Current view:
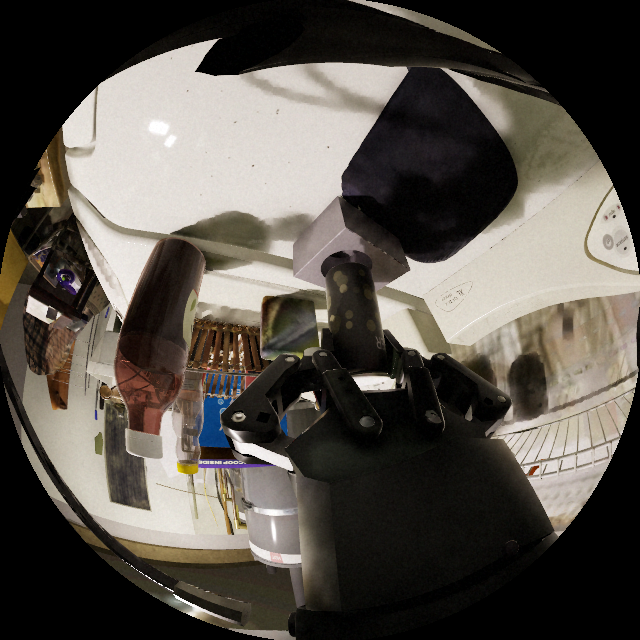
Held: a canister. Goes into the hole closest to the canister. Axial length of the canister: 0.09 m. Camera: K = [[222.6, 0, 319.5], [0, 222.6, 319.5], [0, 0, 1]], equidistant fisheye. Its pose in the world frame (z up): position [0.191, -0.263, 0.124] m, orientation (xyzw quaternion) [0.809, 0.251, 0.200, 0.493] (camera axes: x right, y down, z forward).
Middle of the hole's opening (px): [346, 268]
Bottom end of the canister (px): [348, 275]
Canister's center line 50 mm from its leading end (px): [356, 330]
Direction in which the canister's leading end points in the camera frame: [-0.07, -0.91, 0.41]
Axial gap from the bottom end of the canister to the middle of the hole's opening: 7.1 mm
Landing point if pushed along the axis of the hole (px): [347, 269]

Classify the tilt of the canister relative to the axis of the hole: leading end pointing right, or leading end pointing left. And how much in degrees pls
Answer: Right, 0.8°

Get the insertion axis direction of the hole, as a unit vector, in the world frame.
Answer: [0.00, 0.00, -1.00]

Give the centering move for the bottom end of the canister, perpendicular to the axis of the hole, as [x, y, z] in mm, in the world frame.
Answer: [-1.8, 1.3, 0.0]

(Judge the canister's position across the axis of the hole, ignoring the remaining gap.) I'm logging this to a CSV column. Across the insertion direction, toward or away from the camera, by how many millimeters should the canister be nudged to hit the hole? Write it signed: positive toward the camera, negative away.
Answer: 2.2
